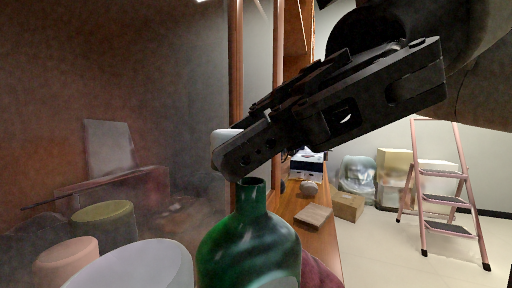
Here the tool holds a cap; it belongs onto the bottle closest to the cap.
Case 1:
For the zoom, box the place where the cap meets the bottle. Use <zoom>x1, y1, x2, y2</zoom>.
<zoom>180, 100, 290, 210</zoom>
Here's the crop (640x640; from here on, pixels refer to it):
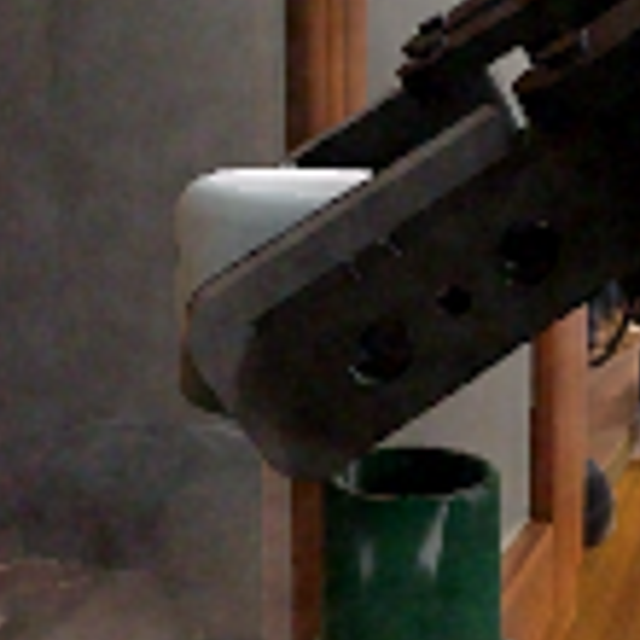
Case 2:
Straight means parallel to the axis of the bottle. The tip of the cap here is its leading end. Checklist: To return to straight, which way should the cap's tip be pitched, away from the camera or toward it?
The tip should be pitched 5° toward the camera.
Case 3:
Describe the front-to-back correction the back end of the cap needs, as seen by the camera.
Leaning away from the camera
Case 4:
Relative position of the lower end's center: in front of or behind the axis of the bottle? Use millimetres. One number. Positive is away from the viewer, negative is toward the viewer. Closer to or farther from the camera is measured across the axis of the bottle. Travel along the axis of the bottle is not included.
-2.6
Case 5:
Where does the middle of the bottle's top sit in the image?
(411, 472)
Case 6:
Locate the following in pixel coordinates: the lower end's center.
(312, 380)
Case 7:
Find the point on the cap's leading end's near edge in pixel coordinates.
(305, 427)
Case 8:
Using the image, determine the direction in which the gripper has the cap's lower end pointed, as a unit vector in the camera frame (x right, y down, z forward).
[-0.05, 0.98, 0.19]
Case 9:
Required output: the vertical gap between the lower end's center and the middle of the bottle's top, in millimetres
12.5 mm
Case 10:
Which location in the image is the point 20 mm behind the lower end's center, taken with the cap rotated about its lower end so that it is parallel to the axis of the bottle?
(310, 212)
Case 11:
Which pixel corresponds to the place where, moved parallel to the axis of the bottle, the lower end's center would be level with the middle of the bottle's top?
(313, 481)
